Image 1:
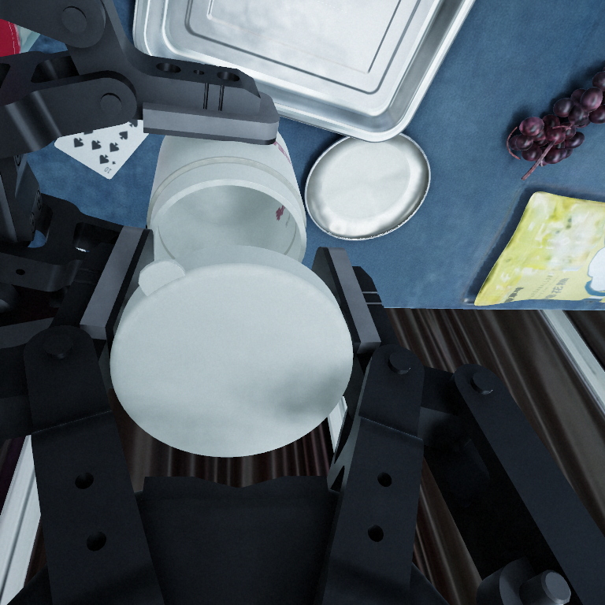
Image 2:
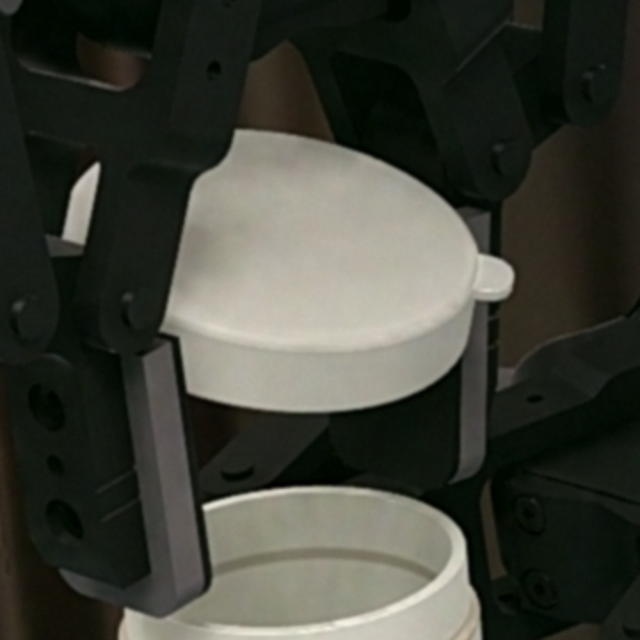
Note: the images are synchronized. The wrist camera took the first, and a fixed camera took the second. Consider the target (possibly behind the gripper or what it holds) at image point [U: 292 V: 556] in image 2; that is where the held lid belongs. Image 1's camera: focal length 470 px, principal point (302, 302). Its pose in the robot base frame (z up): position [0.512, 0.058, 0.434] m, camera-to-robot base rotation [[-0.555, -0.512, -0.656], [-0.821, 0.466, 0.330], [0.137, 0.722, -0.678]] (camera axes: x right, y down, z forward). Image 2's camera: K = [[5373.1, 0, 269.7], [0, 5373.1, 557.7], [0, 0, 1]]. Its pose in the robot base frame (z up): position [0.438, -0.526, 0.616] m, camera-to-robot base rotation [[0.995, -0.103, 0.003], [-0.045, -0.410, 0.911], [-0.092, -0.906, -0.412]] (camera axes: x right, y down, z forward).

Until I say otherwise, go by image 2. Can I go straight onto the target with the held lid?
Not yet. Swing the held lid's tail end 13 deg left and 10 deg away from the camera, pivoting on its leading end. Shift the held lid 0.5 mm right. Then push it straight on.
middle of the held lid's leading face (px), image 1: (235, 347)
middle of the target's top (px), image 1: (229, 248)
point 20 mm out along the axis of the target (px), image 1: (232, 297)
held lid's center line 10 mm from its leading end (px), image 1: (236, 373)
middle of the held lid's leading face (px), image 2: (263, 300)
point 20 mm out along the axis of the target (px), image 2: (278, 415)
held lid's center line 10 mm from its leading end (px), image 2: (274, 233)
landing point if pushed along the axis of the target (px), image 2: (288, 556)
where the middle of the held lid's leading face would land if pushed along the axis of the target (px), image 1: (230, 250)
